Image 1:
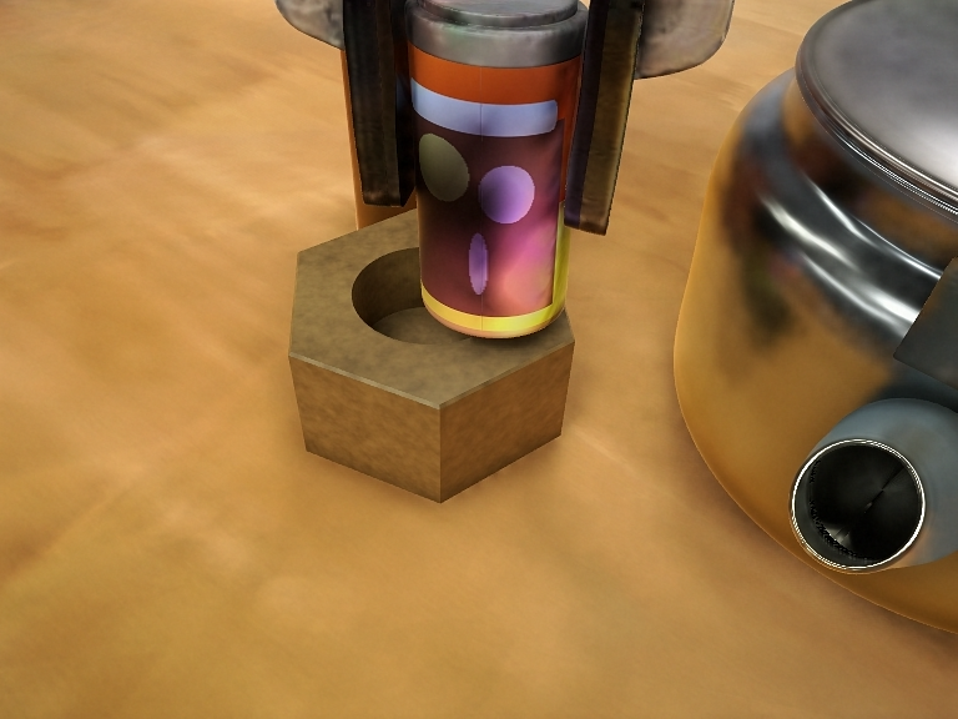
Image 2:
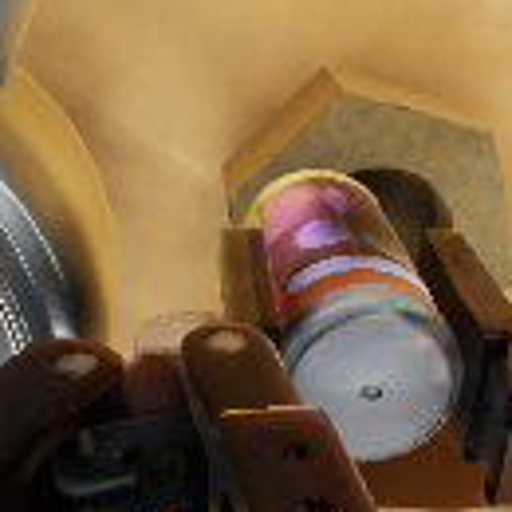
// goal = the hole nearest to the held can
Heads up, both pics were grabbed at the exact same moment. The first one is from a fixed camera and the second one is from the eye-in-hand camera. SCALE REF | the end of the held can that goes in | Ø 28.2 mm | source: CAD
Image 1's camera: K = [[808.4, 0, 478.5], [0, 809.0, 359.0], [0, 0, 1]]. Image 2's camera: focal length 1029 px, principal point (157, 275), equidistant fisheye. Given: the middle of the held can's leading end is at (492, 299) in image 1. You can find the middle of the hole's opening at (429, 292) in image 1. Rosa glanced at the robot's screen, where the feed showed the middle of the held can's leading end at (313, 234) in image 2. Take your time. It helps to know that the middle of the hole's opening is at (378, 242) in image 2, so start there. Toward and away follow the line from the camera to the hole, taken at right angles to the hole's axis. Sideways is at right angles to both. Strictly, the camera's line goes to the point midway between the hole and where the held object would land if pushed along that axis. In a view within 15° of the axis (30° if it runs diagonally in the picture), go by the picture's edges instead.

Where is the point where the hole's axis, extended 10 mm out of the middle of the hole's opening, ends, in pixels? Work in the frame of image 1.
(428, 251)

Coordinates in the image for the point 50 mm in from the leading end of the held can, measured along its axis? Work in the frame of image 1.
(508, 33)

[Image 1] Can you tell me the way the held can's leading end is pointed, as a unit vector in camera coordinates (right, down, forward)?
[-0.04, 0.78, 0.63]

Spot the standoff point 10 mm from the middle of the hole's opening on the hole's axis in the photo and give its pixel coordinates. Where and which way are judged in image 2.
(387, 259)

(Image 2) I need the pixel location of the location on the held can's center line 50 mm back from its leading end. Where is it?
(353, 372)

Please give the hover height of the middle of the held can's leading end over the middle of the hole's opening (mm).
2 mm

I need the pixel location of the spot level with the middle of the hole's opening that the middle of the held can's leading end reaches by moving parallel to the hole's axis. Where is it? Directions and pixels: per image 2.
(312, 230)

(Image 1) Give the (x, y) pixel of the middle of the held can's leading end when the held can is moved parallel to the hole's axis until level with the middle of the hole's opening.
(492, 308)

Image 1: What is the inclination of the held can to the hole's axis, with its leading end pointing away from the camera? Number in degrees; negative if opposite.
-5.4

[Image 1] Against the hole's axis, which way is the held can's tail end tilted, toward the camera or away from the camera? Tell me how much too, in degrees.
Away, 5.4 deg

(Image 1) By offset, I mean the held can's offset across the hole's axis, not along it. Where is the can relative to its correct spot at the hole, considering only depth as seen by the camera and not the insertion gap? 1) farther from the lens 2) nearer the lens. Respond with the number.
2

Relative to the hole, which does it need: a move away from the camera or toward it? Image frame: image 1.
away

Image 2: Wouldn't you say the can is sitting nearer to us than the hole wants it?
Yes

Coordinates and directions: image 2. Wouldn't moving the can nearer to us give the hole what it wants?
No

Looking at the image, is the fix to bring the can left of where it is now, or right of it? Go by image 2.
The fix is to bring it right.

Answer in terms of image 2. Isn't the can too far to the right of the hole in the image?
No
